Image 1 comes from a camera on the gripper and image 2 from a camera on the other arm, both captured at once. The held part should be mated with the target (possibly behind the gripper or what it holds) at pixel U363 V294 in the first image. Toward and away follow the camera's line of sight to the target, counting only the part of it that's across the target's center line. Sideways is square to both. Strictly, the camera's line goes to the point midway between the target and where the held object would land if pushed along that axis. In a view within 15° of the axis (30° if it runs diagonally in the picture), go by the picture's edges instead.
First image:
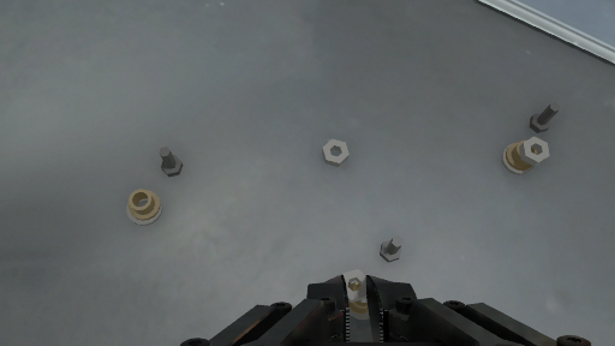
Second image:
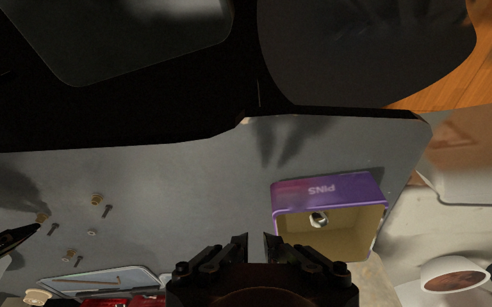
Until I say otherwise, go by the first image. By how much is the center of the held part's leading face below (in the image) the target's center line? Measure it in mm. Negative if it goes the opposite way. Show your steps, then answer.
Leading end at (354, 287), target at (363, 294)
Gap along the axis ≈ 7.7 mm
Pushed straight on, it lands at (352, 290)
Its miss has a component of 3.6 px up in the image
Scale that way ≈ 2.41 px/mm
Offset = 3.6 / 2.41 = 1.5 mm
=> -1.5
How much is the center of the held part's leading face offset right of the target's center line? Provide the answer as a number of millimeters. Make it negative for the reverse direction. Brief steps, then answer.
Leading end at (354, 287), target at (363, 294)
Gap along the axis ≈ 7.7 mm
Pushed straight on, it lands at (352, 290)
Its miss has a component of 11.3 px left
Scale that way ≈ 2.38 px/mm
Offset = 11.3 / 2.38 = 4.7 mm
=> -4.7
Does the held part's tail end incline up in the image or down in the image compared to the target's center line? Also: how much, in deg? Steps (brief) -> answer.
Leading end at (354, 287)
10 mm back along its center line: (355, 281)
If it were straight, that would be at (357, 282)
The difference has a component of 1.5 px up in the image
At about 2.57 px/mm, that's 1.5 / 2.57 = 0.6 mm
Its tail end leans asin(0.6 / 10) = 3° that way, so its leading end points down in the image
=> 3 deg up
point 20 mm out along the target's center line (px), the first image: (370, 285)
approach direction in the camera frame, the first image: [-0.03, 0.36, 0.93]
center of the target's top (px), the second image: (38, 221)
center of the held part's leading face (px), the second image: (37, 225)
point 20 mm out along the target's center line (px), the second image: (28, 234)
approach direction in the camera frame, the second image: [0.00, -0.63, 0.77]
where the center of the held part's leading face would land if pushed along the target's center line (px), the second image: (41, 220)
